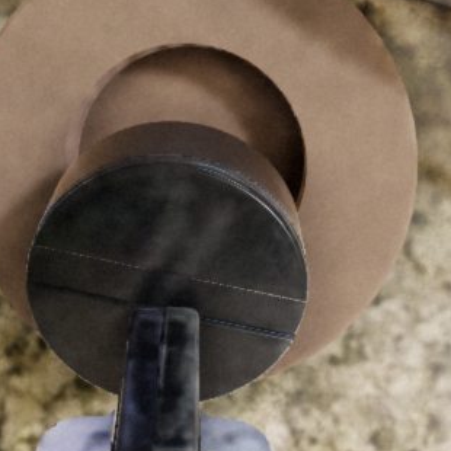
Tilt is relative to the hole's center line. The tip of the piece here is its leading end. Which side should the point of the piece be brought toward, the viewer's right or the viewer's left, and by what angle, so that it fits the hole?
The viewer's right, 3°
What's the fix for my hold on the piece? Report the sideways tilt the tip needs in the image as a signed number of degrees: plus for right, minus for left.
3°
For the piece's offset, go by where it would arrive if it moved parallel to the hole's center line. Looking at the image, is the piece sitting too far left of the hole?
Yes
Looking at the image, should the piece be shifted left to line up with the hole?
No
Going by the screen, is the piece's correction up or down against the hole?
The correction is up on the screen.
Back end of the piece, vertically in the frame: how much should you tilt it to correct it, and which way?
18°, up
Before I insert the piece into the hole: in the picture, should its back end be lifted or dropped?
Lifted
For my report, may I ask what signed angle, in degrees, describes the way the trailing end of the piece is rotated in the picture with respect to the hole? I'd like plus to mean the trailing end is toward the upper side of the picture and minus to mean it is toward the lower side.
-18°
